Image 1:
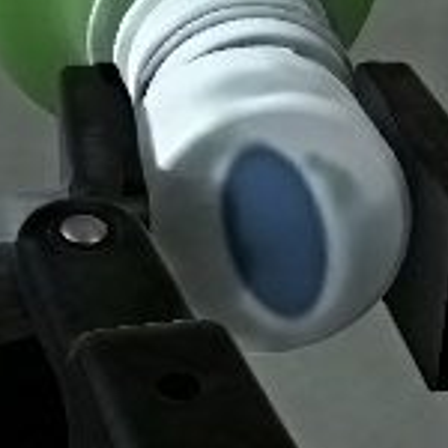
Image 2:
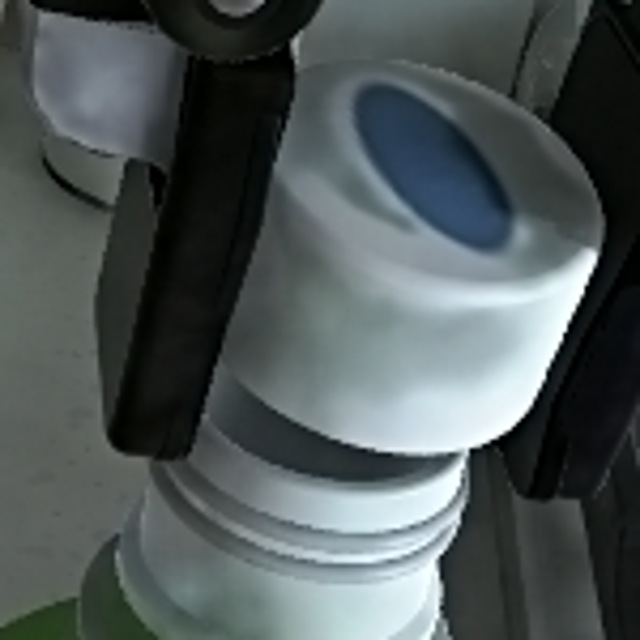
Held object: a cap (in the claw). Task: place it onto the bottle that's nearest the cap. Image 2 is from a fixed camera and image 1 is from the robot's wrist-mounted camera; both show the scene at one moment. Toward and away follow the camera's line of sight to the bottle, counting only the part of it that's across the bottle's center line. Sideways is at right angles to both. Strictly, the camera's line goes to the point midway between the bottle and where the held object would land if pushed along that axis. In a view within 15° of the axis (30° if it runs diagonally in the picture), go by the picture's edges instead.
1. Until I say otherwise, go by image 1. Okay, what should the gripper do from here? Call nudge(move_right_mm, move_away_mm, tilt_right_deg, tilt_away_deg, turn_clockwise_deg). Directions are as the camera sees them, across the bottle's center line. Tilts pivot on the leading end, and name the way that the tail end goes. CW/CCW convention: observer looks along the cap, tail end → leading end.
nudge(3.1, -0.1, -1, 10, 0)
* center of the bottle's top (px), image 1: [255, 129]
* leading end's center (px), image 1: [244, 170]
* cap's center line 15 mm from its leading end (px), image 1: [271, 225]
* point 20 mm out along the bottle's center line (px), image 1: [299, 224]
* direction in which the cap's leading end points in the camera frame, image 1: [-0.07, -0.30, 0.95]
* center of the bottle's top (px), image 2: [323, 396]
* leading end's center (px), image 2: [369, 322]
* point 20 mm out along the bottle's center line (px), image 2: [373, 189]
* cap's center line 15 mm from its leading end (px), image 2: [423, 183]
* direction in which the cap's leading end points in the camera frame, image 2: [-0.28, 0.75, 0.60]
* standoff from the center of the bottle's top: 6.7 mm
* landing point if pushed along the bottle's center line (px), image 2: [352, 388]
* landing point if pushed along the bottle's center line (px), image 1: [231, 140]

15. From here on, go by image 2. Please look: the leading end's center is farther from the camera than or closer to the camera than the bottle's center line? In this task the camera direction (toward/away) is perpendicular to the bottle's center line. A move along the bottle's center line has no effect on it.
farther
